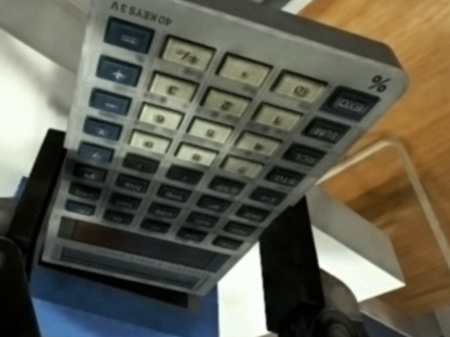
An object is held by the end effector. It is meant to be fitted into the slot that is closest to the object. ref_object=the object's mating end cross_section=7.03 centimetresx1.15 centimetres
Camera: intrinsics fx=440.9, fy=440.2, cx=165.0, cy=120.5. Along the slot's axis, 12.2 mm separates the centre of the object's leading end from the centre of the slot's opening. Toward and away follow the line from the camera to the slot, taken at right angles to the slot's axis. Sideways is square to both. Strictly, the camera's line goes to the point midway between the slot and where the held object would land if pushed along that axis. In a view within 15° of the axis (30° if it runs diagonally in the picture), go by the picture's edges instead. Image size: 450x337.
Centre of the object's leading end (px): [127, 266]
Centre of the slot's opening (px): [118, 273]
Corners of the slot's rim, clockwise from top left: [45, 236], [188, 281], [187, 308], [36, 264]
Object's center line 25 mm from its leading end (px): [141, 241]
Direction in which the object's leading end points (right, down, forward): [-0.28, 0.63, 0.72]
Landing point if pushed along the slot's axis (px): [115, 278]

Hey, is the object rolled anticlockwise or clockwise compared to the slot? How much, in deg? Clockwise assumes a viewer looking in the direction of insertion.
1° clockwise

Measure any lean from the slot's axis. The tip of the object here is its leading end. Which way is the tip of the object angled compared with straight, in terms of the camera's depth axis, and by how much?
Away from the camera, 10°

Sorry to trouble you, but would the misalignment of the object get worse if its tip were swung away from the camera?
Yes

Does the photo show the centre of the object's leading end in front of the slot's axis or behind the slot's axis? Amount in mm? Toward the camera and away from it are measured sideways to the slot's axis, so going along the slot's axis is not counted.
2.6 mm in front

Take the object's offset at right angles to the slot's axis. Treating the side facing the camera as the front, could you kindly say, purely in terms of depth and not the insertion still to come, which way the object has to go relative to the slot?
Toward the back

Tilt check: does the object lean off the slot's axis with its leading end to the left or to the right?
Right

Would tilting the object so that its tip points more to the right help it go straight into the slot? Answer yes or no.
no
